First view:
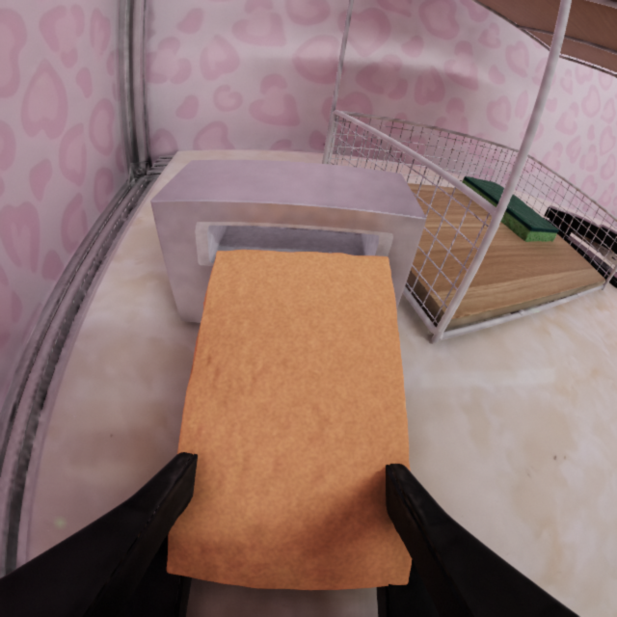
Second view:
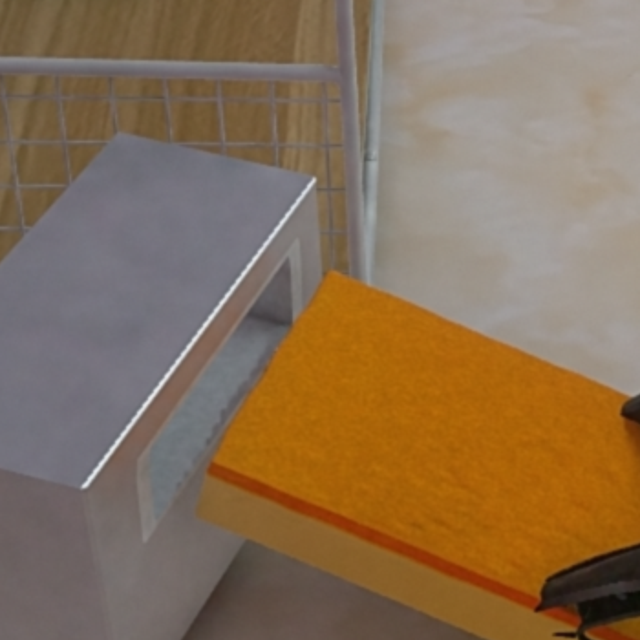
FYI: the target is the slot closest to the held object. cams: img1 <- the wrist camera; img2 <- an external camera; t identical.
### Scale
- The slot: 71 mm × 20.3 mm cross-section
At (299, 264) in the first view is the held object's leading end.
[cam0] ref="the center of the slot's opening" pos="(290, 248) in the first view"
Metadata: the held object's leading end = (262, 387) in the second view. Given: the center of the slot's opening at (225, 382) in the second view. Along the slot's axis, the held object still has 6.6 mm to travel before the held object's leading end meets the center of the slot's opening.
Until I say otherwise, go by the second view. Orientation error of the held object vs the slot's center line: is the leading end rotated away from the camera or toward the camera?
Toward
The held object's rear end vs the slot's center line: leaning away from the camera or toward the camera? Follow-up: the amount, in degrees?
11° away
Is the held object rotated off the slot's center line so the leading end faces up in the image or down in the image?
Up
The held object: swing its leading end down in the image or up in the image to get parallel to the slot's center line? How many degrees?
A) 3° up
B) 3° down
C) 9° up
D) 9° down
D
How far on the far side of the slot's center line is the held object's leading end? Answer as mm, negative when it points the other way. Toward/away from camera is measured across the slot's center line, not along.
+5
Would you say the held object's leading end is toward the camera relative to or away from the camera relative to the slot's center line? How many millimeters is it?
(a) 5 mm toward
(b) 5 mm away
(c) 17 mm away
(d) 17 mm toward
b
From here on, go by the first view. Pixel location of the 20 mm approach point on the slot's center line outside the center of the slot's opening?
(285, 279)
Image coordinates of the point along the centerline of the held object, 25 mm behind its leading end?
(296, 319)
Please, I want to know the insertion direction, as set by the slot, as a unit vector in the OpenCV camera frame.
[0.04, -0.70, 0.71]
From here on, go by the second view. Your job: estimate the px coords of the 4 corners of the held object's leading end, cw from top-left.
(328, 267), (314, 321), (191, 516), (203, 462)
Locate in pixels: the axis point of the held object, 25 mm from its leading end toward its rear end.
(366, 431)
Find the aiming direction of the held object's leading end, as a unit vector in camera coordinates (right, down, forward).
[-0.92, -0.39, -0.03]
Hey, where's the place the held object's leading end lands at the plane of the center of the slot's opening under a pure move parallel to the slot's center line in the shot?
(235, 380)
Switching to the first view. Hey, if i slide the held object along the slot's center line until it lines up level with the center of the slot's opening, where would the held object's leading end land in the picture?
(300, 255)
